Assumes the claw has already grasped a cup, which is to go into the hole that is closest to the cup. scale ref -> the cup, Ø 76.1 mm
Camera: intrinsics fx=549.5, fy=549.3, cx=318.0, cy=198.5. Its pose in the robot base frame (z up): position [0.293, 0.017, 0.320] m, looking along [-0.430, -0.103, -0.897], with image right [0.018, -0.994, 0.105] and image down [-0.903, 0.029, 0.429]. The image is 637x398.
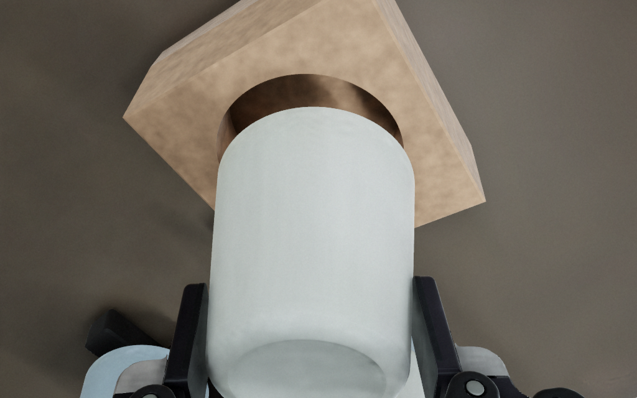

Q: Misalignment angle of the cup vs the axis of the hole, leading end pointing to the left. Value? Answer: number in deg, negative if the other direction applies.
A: 1

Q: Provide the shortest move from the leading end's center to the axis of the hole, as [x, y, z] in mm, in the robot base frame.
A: [-3.2, 3.7, -1.5]

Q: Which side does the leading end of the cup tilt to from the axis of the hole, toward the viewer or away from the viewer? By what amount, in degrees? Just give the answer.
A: Away, 1°

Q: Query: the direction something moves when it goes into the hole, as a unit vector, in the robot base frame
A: [0.29, -0.14, -0.95]

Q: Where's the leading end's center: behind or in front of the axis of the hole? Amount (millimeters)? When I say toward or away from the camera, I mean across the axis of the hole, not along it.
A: In front, 4 mm

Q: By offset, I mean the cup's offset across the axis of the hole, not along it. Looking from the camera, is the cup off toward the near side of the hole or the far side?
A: Near side

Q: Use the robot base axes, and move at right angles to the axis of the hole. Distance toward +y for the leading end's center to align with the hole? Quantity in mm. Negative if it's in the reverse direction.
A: 4

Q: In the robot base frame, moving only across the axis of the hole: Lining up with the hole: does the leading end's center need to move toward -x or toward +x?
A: -x
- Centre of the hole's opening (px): (309, 157)
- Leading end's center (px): (315, 189)
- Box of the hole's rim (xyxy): [216, 73, 403, 223]
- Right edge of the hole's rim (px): (402, 165)
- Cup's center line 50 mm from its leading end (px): (311, 291)
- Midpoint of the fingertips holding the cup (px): (310, 289)
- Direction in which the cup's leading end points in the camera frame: [0.03, -0.66, 0.75]
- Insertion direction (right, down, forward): [0.05, -0.67, 0.74]
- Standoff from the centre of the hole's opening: 25 mm
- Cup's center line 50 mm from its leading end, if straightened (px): (307, 292)
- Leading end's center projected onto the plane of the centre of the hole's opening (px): (318, 151)
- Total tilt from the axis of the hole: 1°
